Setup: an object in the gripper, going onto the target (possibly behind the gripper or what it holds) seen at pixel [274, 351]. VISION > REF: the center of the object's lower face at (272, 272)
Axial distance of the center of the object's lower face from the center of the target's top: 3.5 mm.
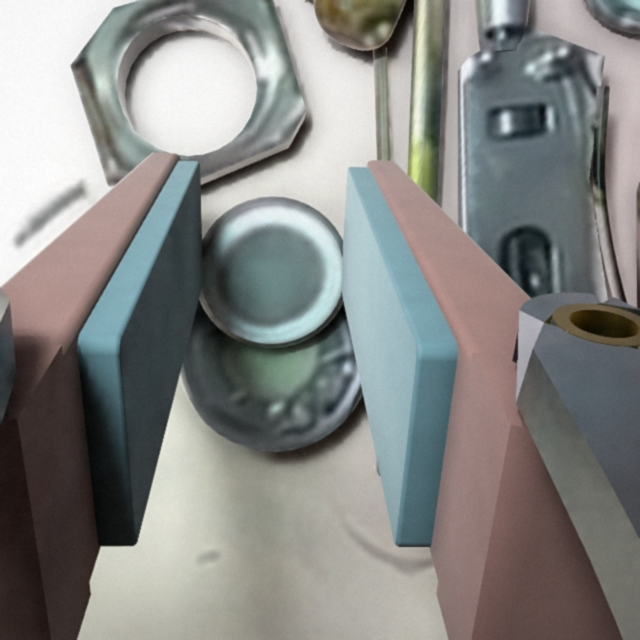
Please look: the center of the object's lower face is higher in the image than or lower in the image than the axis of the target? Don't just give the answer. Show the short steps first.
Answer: Leading end at (272, 272), target at (274, 351)
Gap along the axis ≈ 3.5 mm
Pushed straight on, it lands at (272, 273)
Its miss has a component of 78.5 px toward the top of the picture
Scale that way ≈ 6.11 px/mm
Offset = 78.5 / 6.11 = 12.8 mm
Answer: Higher
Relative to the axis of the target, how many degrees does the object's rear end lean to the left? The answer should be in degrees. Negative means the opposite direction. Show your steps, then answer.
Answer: Leading end at (272, 272)
10 mm back along its center line: (272, 283)
If it were straight, that would be at (272, 268)
The difference has a component of 0.1 px to the right
At about 6.92 px/mm, that's 0.1 / 6.92 = 0.0 mm
Its rear end leans asin(0.0 / 10) = 0° that way
Answer: 0
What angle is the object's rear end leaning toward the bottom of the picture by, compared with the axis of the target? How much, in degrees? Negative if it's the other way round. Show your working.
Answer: Leading end at (272, 272)
10 mm back along its center line: (272, 283)
If it were straight, that would be at (272, 268)
The difference has a component of 15.5 px toward the bottom of the picture
At about 6.91 px/mm, that's 15.5 / 6.91 = 2.2 mm
Its rear end leans asin(2.2 / 10) = 13° that way, so its leading end points toward the top of the picture
Answer: 13
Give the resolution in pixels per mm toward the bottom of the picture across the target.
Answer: 6.1
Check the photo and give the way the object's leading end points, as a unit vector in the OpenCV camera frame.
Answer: [-0.06, -0.24, 0.97]
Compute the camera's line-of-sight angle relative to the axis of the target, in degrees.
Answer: 3
